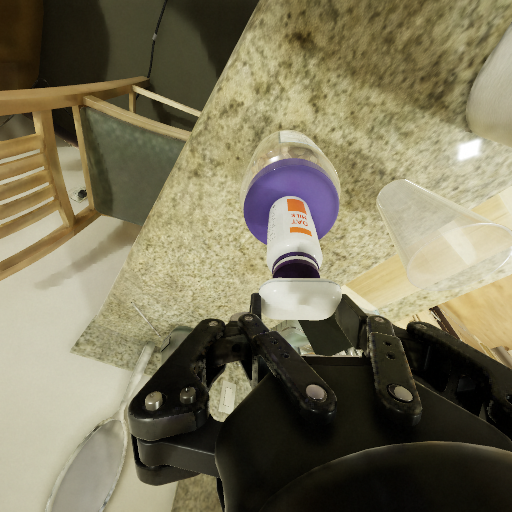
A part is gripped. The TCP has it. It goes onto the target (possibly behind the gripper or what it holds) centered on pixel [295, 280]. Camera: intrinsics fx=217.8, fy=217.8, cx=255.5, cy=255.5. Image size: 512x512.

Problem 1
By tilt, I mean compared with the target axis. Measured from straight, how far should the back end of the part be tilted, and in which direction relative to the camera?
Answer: 9°, toward the camera
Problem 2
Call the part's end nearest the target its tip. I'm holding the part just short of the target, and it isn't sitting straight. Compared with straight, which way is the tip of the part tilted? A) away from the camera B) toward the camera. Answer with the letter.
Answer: B
